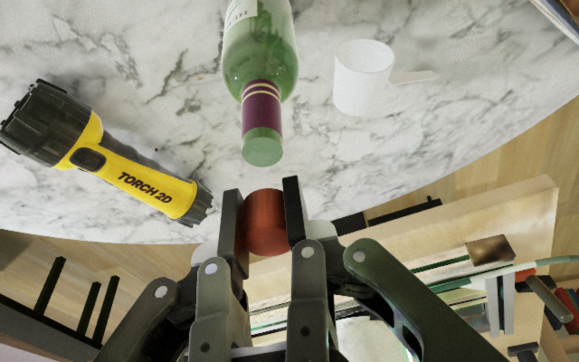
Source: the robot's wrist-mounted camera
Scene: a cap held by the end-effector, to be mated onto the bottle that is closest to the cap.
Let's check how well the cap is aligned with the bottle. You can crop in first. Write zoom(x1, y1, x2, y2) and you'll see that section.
zoom(190, 90, 350, 250)
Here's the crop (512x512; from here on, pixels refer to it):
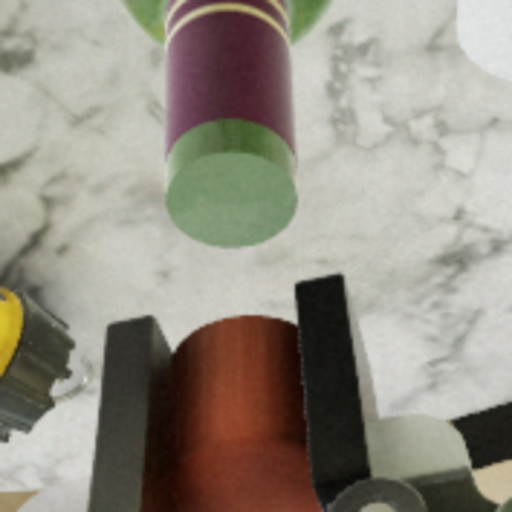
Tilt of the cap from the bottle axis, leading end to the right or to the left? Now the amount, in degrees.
0 deg
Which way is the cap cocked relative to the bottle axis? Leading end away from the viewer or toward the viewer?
away
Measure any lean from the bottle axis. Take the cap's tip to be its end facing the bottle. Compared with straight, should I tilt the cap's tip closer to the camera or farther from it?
Closer to the camera.
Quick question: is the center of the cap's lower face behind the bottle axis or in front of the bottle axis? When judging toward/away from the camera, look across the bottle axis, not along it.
behind
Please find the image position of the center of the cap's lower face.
x=249, y=369
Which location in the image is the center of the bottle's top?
x=232, y=202
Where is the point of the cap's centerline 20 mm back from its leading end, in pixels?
x=253, y=478
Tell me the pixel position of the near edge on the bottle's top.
x=230, y=151
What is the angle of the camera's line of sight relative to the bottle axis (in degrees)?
43 deg
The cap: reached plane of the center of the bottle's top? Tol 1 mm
no
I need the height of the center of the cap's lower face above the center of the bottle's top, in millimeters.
23.3 mm
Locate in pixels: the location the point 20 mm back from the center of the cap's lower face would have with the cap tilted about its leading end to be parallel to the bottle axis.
x=253, y=483
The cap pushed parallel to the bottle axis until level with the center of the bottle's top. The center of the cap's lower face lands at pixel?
x=245, y=256
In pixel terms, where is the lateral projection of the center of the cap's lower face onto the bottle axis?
x=234, y=316
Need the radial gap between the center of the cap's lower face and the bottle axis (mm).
12.4 mm
